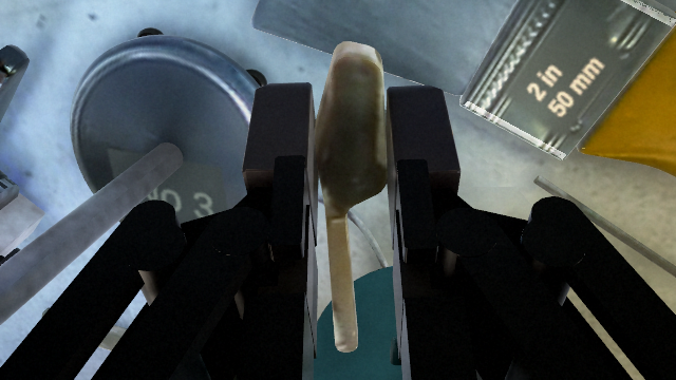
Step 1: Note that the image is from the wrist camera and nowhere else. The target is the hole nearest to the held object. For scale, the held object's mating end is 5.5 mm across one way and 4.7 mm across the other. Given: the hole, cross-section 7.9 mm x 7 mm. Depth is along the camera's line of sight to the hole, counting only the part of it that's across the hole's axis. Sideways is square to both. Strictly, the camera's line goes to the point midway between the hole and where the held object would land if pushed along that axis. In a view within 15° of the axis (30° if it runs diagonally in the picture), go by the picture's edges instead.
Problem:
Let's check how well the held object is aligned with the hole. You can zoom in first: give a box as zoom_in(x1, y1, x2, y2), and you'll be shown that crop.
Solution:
zoom_in(260, 190, 450, 380)
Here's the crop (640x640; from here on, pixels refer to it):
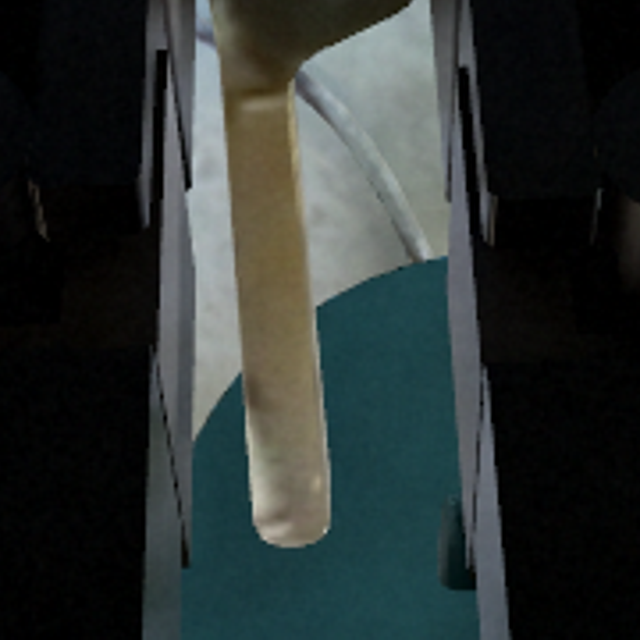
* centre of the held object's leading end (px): (293, 516)
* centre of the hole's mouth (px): (484, 541)
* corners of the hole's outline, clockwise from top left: (442, 491), (533, 493), (528, 592), (434, 590)
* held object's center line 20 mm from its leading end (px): (276, 290)
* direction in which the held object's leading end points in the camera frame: [0.06, 0.79, 0.62]
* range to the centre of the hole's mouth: 16.4 cm
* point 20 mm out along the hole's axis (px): (441, 422)
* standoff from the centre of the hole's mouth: 30 mm
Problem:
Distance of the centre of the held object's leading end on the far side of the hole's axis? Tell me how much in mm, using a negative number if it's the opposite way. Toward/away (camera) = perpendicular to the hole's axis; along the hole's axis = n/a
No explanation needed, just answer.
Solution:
-7
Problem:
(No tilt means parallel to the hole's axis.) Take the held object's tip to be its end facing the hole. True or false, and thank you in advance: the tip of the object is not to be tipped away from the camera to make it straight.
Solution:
False
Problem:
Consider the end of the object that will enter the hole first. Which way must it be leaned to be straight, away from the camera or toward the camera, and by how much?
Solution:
Away from the camera, 10°
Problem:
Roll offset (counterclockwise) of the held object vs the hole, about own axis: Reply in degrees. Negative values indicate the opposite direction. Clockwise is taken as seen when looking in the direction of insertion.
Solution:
9
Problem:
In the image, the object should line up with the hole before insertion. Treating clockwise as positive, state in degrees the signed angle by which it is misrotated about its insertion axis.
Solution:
-9°
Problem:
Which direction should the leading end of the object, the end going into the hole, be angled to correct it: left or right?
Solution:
right
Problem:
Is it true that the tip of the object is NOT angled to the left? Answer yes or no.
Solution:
no
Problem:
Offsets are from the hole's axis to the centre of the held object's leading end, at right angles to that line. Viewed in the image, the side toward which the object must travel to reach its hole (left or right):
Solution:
Right
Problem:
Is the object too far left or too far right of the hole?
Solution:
left
